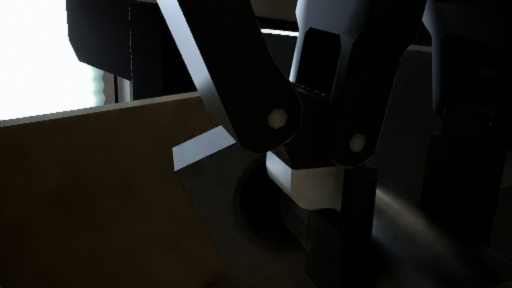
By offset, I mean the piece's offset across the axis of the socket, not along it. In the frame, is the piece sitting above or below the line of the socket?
Above
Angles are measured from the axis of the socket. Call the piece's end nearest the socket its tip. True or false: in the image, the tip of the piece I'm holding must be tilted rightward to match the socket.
True
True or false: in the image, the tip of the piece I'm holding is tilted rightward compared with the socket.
False
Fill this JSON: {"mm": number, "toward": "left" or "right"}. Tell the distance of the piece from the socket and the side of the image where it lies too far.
{"mm": 10, "toward": "right"}
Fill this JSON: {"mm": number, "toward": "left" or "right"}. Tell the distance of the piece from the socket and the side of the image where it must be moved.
{"mm": 10, "toward": "left"}
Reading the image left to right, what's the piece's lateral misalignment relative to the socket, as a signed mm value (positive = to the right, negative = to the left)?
+10 mm
